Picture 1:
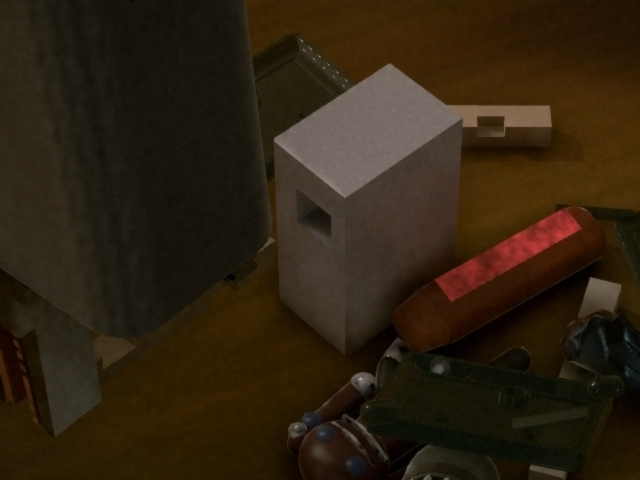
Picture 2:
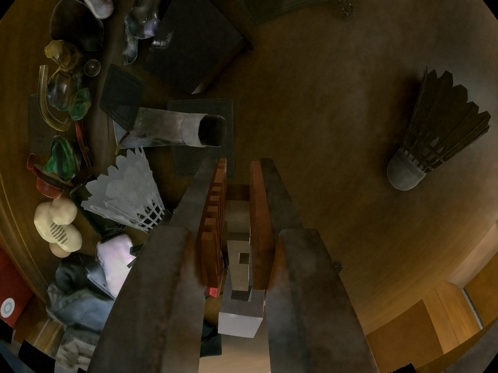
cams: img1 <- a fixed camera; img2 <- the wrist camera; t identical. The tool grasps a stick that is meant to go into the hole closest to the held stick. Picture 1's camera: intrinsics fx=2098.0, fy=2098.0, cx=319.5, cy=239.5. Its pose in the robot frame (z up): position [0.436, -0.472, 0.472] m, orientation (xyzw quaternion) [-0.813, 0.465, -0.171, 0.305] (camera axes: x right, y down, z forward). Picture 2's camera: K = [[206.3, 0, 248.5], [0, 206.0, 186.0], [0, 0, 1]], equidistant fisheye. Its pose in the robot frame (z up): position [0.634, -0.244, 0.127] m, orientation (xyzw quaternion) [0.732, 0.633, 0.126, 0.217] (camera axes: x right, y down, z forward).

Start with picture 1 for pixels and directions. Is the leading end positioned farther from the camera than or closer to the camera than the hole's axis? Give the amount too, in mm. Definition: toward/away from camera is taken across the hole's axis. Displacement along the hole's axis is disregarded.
6 mm closer

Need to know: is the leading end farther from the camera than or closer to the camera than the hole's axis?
Closer

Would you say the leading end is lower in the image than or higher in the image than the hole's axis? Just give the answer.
Higher

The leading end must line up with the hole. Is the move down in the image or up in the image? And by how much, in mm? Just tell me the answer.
2 mm down

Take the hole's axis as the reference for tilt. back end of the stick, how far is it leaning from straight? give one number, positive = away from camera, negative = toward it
-11°

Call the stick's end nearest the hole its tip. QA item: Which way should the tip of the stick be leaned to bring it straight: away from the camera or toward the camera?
The tip should be leaned 11° toward the camera.

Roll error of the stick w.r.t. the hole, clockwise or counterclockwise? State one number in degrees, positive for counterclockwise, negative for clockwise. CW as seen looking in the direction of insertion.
2

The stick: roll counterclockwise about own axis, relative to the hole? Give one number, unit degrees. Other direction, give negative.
2

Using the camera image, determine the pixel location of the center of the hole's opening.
[313, 218]

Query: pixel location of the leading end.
[261, 244]

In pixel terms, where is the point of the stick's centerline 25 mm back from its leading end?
[195, 289]

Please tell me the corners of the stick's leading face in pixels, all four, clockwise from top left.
[249, 223], [275, 240], [273, 265], [248, 249]

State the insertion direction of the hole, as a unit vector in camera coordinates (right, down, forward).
[0.74, -0.51, 0.44]

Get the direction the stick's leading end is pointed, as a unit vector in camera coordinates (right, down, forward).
[0.66, -0.46, 0.60]

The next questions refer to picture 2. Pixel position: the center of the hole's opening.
[241, 292]

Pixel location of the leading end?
[240, 284]

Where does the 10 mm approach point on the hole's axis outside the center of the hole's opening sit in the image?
[243, 284]

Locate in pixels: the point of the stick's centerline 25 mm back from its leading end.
[240, 263]

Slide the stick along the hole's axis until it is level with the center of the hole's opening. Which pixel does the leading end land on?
[237, 299]

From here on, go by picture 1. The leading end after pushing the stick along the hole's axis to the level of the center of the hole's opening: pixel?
[318, 206]
